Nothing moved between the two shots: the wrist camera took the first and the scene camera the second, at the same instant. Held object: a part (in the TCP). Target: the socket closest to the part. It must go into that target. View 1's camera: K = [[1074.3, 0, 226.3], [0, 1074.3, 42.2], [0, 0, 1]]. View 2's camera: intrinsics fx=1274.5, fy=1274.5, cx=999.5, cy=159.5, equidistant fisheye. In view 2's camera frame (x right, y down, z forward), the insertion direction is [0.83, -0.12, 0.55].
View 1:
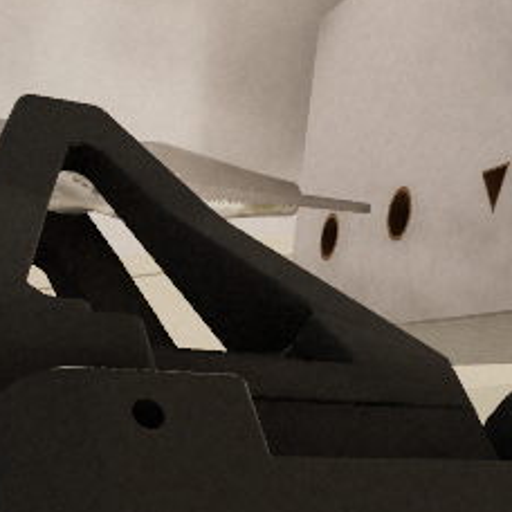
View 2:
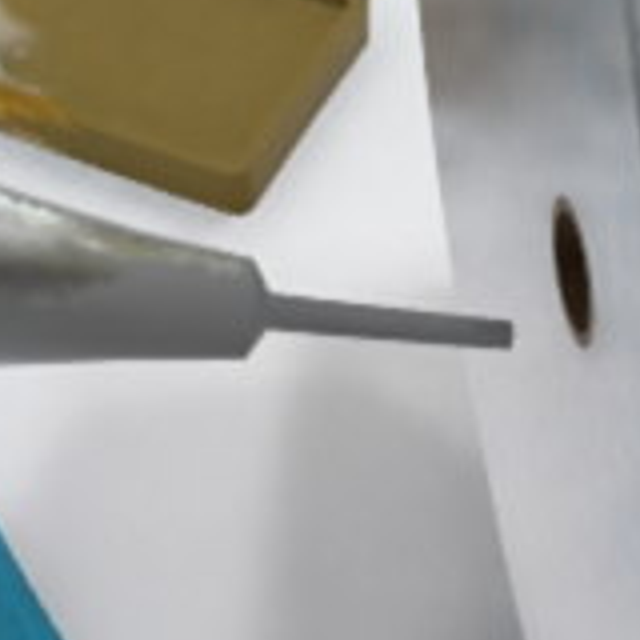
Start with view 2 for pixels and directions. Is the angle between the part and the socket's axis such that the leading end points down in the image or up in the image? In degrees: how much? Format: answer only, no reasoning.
14° down

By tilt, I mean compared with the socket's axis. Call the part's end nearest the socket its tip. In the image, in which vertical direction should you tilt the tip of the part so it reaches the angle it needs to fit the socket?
Up

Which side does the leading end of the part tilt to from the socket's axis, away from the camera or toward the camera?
Away

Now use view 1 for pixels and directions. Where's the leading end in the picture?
(368, 208)

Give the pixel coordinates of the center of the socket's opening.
(399, 213)

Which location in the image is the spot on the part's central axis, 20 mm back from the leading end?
(281, 198)

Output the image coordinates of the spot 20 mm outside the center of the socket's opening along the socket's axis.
(301, 193)

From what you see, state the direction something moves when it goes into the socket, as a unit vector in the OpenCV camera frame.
[0.94, 0.23, 0.23]

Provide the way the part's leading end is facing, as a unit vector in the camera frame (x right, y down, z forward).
[0.86, 0.17, 0.49]

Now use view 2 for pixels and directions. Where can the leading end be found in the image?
(509, 335)

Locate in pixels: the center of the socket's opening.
(571, 272)

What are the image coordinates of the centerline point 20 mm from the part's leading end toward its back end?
(217, 305)

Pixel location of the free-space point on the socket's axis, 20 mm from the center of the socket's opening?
(282, 316)

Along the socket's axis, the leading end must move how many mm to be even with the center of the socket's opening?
4.9 mm

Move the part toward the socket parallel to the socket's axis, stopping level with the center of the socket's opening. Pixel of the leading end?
(578, 323)

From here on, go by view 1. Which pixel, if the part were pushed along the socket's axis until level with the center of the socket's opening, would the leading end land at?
(391, 213)
